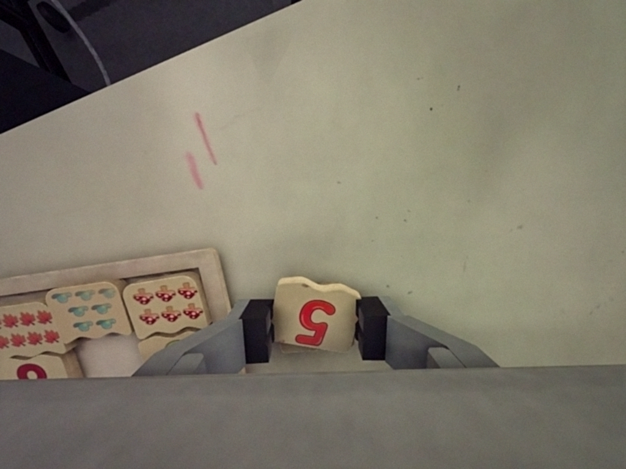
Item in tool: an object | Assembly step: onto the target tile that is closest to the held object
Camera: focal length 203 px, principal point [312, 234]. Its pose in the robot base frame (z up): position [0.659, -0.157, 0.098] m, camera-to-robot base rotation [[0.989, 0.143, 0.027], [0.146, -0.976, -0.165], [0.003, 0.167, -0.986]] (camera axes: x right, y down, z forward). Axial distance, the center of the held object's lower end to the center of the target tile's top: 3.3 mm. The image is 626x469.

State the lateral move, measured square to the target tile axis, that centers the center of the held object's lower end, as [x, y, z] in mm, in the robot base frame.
[1.6, -8.7, 0.0]
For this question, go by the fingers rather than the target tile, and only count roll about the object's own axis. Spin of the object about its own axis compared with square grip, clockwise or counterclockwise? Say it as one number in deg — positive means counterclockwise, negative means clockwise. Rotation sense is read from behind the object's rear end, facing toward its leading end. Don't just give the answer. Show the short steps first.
Across its leading end, its midline runs from [274, 302] to [353, 316]
Square in the fingers, that would run from [274, 310] to [355, 308]
So it's rolled about 12° clockwise
Answer: -12
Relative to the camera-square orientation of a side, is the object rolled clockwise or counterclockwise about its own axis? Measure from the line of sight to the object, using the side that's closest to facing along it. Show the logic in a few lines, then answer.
Across its leading end, its midline runs from [274, 302] to [353, 316]
Square to the camera, that would run from [274, 311] to [355, 308]
So it's rolled about 13° clockwise
Answer: Clockwise
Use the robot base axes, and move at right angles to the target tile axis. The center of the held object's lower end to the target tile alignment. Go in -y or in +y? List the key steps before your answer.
Move right ≈ 0.1 mm, along [0.99, 0.17, 0.00]
Move away from the camera ≈ 8.8 mm, along [0.17, -0.99, 0.00]
y: 0.1 × 0.17 + 8.8 × -0.99 = -8.7 mm
Answer: -y
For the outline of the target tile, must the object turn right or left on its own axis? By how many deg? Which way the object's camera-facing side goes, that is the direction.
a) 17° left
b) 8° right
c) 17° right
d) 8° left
a
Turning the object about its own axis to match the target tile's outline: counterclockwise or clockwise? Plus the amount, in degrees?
Counterclockwise, 17°
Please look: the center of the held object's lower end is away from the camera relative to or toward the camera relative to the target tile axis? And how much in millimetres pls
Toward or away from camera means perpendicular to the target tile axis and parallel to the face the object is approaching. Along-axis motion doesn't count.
Toward, 8.8 mm
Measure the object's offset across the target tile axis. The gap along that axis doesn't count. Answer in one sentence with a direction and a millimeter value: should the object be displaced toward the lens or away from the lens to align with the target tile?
It should be displaced 8.8 mm away from the lens.
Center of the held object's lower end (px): [314, 309]
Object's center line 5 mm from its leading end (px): [315, 316]
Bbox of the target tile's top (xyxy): [274, 293, 355, 353]
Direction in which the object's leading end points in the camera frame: [-0.01, -0.18, 0.98]
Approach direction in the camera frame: [0.00, -0.17, 0.99]
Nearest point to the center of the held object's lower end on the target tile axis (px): [315, 327]
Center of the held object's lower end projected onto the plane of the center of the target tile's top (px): [314, 305]
